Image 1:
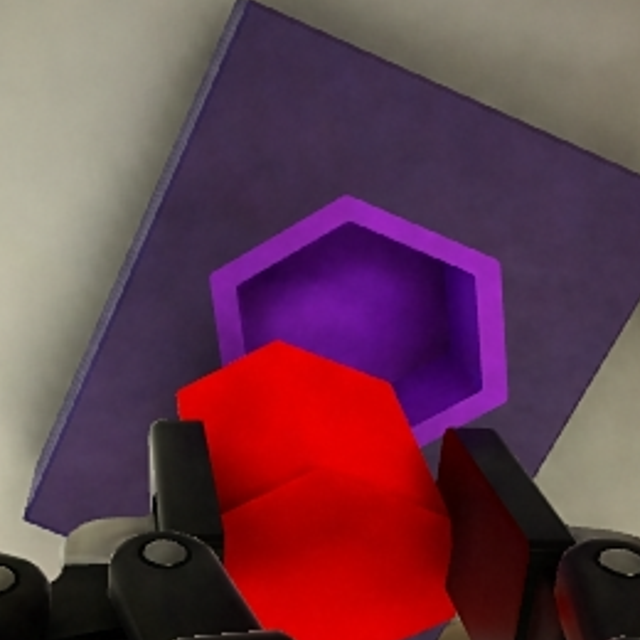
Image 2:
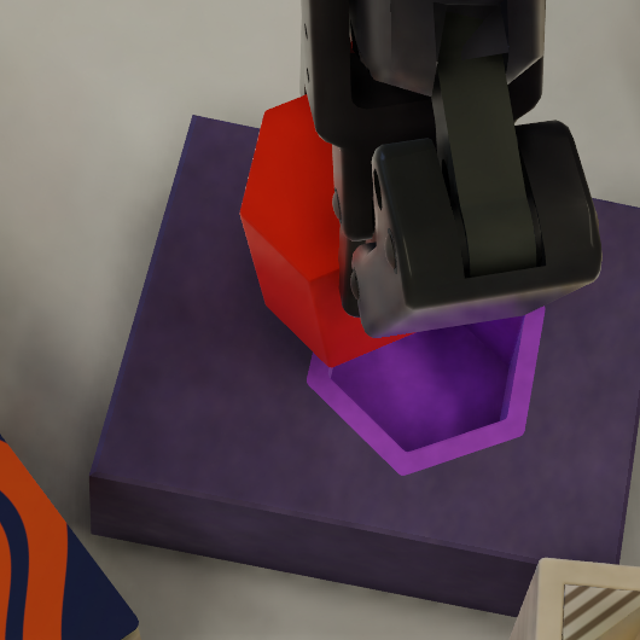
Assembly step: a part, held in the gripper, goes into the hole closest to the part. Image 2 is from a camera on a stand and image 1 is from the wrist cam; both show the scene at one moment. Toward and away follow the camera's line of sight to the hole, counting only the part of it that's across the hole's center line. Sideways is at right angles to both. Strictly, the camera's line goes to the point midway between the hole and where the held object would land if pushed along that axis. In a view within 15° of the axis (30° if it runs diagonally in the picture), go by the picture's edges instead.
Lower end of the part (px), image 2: [351, 270]
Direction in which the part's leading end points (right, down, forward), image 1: [-0.01, -0.50, 0.87]
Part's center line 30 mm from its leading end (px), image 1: [317, 534]

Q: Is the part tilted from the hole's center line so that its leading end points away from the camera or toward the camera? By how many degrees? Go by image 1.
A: Toward, 10°

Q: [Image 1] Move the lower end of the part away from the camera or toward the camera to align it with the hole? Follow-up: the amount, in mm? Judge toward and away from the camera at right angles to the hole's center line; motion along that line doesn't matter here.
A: Toward, 6 mm

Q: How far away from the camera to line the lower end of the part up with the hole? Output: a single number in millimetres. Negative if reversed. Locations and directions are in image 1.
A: -6
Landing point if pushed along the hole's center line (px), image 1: [282, 410]
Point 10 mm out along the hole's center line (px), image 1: [370, 355]
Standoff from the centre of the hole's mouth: 10 mm
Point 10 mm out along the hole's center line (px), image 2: [433, 319]
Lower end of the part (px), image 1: [289, 430]
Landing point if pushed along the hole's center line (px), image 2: [347, 296]
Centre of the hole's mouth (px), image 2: [428, 343]
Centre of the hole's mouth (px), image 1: [360, 338]

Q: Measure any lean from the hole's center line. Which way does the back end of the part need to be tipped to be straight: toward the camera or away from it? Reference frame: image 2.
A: The back end needs to be tipped away from the camera.

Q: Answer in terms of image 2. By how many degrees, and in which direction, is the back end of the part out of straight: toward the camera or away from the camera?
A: 6°, toward the camera

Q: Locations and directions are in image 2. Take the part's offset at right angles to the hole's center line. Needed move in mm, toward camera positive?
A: 7 mm
